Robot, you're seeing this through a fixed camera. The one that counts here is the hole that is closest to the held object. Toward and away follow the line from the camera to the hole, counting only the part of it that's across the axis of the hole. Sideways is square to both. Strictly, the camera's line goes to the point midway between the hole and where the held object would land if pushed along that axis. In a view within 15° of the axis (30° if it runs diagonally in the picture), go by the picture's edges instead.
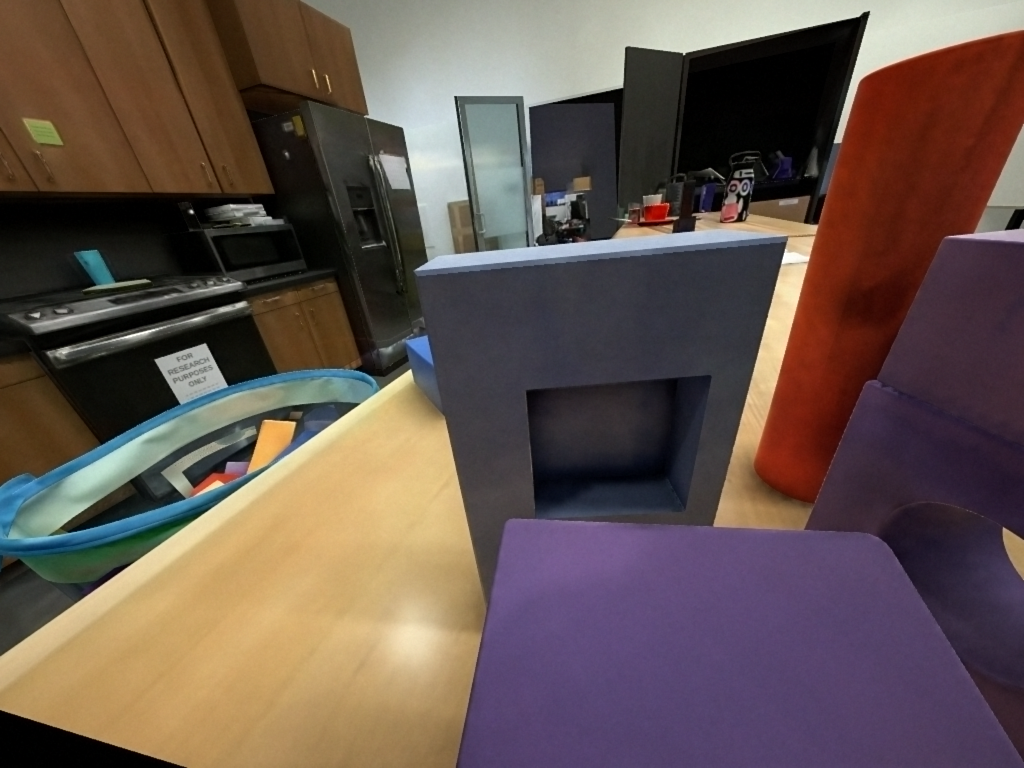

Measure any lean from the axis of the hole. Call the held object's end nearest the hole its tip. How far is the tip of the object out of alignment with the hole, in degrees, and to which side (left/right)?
15 degrees, right
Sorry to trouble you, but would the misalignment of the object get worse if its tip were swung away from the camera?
No
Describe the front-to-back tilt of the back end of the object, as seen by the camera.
Leaning away from the camera
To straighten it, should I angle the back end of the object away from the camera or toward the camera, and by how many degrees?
Toward the camera, 11 degrees
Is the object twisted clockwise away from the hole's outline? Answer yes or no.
No
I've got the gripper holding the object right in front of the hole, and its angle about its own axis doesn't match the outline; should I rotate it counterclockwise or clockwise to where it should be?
Rotate it 8° clockwise.
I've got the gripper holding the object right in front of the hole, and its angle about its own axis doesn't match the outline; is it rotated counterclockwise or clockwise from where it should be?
It's rotated 8° counterclockwise from where it should be.
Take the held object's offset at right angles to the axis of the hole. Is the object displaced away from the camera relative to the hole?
No
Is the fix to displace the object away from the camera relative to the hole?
Yes
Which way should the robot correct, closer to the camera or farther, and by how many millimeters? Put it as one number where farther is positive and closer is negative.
+3 mm
